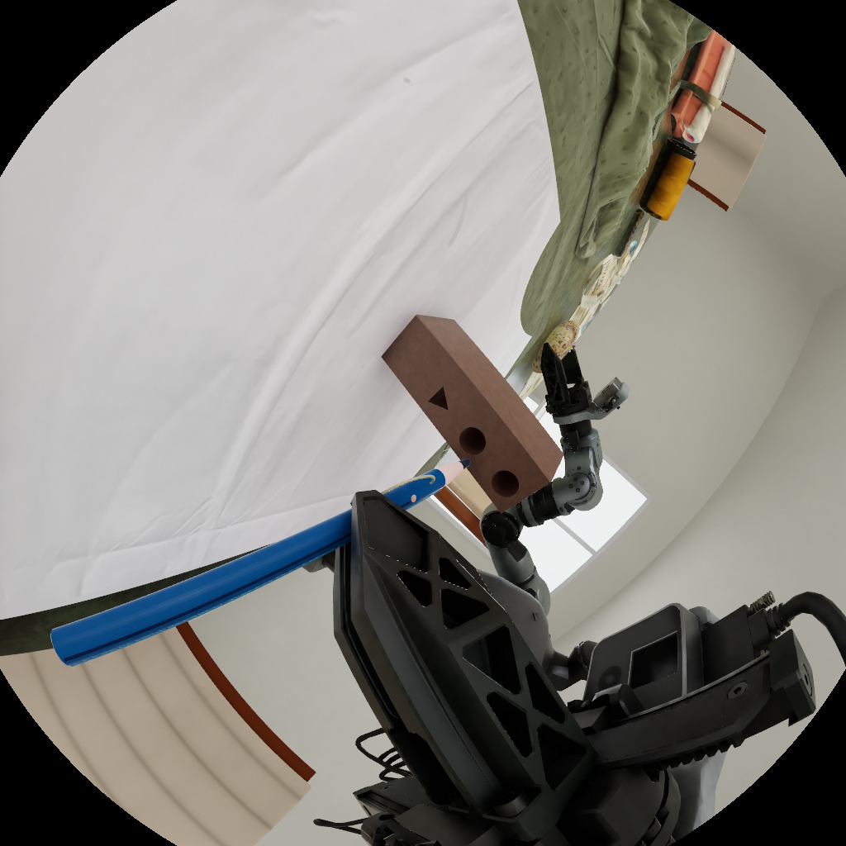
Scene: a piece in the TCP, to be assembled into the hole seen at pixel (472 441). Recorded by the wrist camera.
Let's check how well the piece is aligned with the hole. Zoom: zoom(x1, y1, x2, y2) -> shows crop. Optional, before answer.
zoom(400, 390, 520, 510)
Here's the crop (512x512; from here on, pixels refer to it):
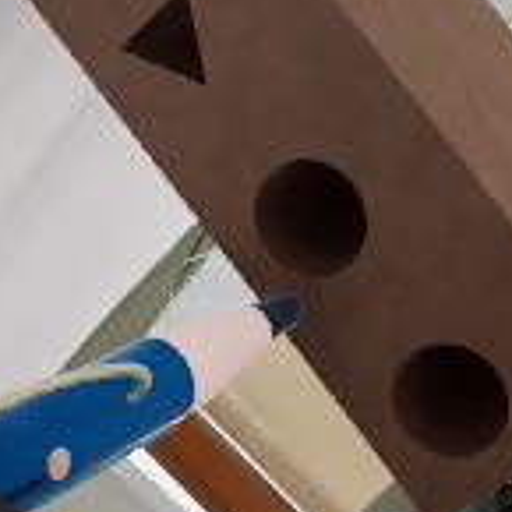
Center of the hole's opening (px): (309, 218)
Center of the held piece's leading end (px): (297, 303)
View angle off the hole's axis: 28°
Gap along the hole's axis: 1 mm
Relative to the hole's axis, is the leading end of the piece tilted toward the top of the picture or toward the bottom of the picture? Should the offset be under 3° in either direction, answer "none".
none
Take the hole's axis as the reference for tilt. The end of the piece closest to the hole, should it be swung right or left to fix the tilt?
It should be swung left.
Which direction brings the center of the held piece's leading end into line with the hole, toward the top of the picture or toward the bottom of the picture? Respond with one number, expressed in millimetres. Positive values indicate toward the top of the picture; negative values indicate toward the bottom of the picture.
8
